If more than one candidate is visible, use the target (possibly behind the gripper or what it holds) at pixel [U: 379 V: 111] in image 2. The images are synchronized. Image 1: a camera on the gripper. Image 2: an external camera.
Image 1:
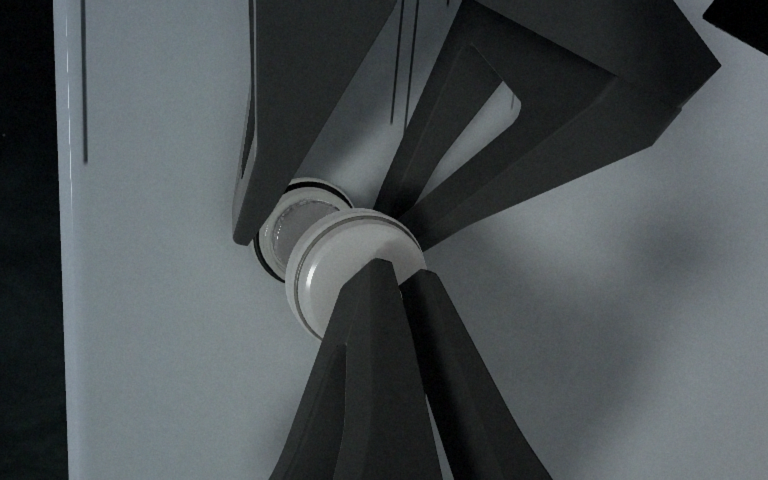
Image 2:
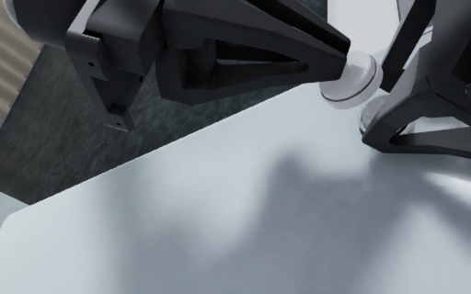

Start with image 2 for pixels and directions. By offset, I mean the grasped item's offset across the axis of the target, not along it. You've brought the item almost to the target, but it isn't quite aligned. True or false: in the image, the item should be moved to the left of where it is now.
False
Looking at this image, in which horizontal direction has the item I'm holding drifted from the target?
To the left.
